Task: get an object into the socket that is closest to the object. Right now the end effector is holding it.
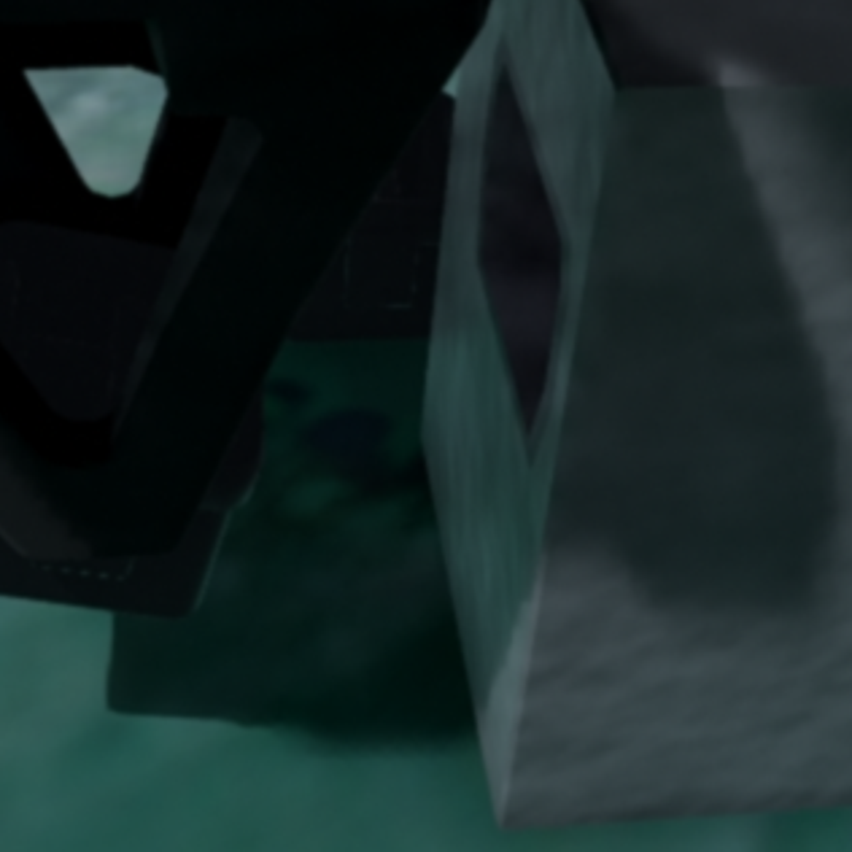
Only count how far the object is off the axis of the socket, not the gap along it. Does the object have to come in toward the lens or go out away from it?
in

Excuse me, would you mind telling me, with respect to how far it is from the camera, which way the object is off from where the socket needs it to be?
Too far from the camera

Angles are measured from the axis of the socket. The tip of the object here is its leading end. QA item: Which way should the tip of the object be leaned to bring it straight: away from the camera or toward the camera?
The tip should be leaned 5° toward the camera.

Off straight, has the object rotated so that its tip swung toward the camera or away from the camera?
Away from the camera

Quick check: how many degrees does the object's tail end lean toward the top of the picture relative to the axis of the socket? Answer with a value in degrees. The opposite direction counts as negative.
11

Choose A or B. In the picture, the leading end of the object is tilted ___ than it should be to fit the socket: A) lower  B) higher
A

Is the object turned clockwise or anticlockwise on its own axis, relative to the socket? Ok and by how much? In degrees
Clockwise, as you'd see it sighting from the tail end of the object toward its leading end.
Clockwise, 2°

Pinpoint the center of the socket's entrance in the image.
x=517, y=248

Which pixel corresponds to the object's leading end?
x=241, y=442

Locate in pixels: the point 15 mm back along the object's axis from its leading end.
x=92, y=418

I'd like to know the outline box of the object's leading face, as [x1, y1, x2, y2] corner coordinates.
[213, 278, 269, 603]

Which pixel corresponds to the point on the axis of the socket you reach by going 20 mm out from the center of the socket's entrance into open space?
x=311, y=252

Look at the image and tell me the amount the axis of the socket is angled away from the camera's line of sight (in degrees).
78°

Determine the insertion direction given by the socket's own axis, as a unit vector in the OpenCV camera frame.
[0.99, -0.02, 0.15]

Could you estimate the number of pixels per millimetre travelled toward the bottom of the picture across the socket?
10.3

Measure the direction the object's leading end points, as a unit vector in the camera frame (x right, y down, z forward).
[0.96, 0.19, 0.22]

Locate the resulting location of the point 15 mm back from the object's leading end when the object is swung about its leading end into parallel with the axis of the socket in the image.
x=89, y=448

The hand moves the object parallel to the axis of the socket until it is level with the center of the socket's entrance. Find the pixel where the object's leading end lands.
x=501, y=432
